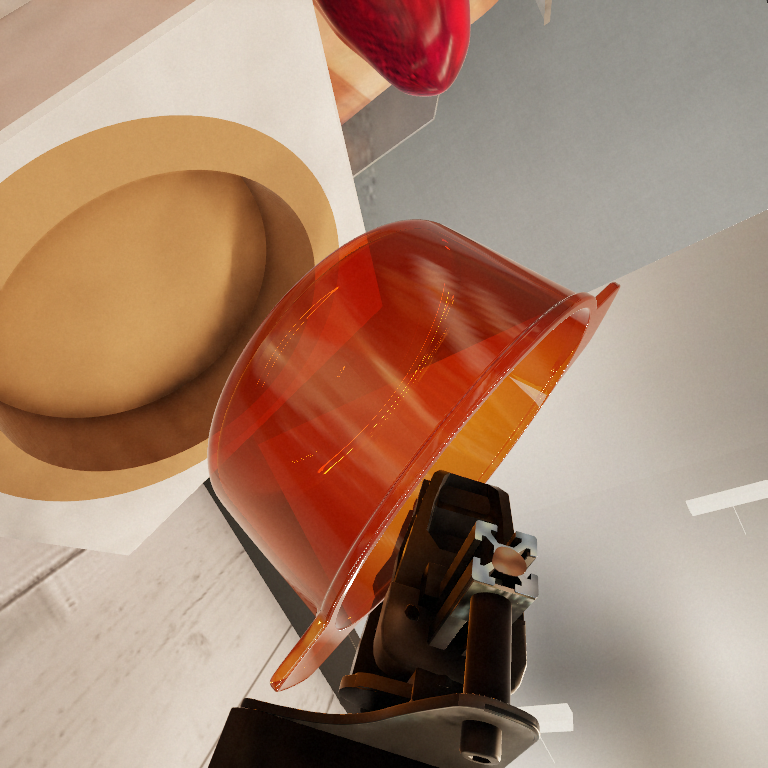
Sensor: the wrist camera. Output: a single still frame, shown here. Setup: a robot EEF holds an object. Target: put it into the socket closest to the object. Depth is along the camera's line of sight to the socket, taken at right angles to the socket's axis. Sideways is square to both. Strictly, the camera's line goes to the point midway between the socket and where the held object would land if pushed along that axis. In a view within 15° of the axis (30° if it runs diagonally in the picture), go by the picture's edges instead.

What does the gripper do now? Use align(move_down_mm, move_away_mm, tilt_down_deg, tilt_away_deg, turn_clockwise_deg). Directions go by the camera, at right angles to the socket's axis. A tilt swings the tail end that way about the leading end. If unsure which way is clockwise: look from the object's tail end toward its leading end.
align(19.0, -8.5, 0, 0, 0)
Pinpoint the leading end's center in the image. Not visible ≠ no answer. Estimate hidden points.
[345, 371]
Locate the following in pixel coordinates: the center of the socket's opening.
[189, 340]
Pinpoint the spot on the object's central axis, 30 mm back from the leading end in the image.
[443, 449]
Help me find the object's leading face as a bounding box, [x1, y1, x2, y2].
[202, 218, 446, 497]
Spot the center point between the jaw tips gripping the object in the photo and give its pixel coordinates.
[452, 504]
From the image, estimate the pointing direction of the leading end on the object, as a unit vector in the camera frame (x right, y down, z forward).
[-0.73, -0.57, 0.37]
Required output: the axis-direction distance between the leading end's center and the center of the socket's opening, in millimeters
33 mm
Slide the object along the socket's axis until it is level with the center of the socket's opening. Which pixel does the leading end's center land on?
[258, 300]
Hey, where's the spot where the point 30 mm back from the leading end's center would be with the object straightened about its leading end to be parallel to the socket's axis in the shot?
[442, 450]
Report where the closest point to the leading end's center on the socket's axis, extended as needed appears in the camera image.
[276, 422]
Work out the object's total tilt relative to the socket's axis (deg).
1°
